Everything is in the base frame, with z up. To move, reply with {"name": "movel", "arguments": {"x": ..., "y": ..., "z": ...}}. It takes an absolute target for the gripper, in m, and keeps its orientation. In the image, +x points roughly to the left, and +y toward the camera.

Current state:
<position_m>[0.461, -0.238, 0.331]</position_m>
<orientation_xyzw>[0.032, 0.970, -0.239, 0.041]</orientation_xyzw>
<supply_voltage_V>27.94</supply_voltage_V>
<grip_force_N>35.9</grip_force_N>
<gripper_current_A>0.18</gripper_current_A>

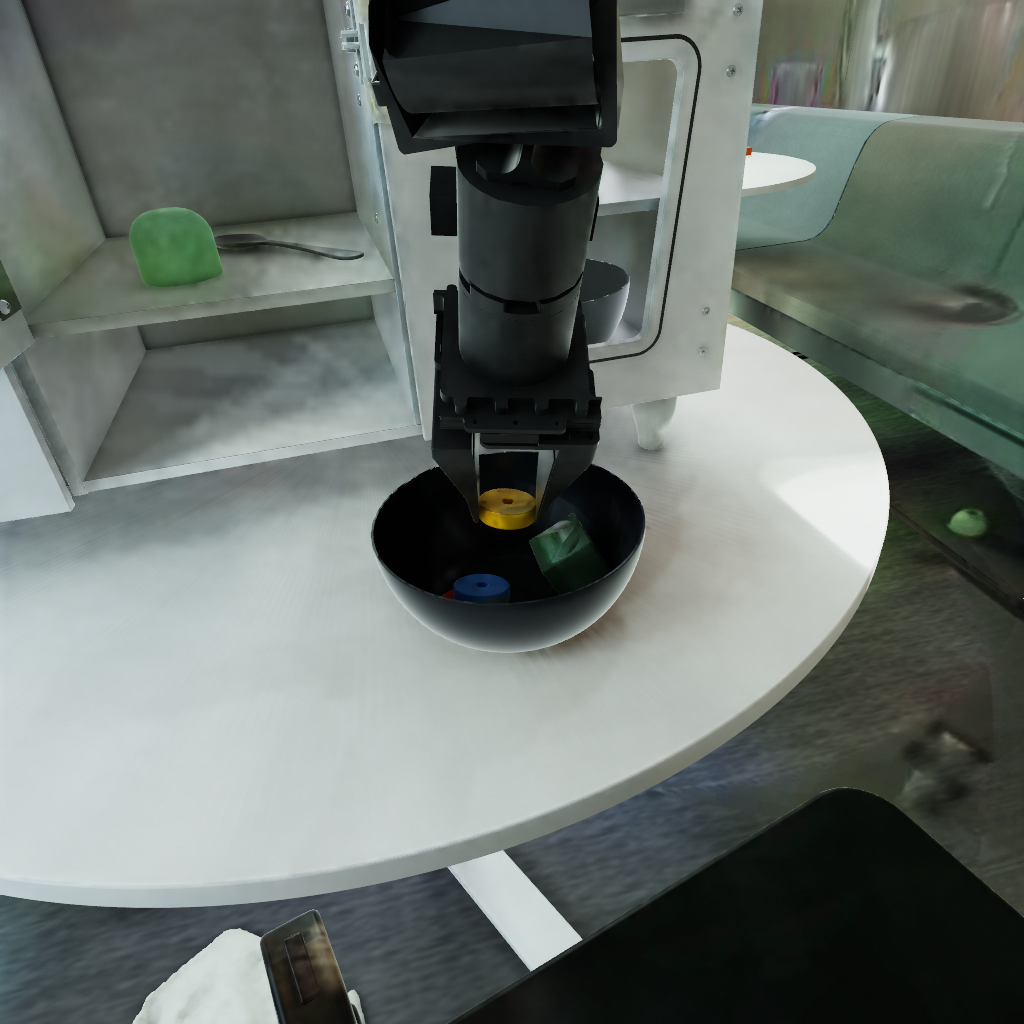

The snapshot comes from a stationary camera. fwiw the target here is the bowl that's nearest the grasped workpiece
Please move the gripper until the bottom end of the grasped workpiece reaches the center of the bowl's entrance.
{"name": "movel", "arguments": {"x": 0.460, "y": -0.246, "z": 0.326}}

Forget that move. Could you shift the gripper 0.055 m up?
{"name": "movel", "arguments": {"x": 0.461, "y": -0.238, "z": 0.386}}
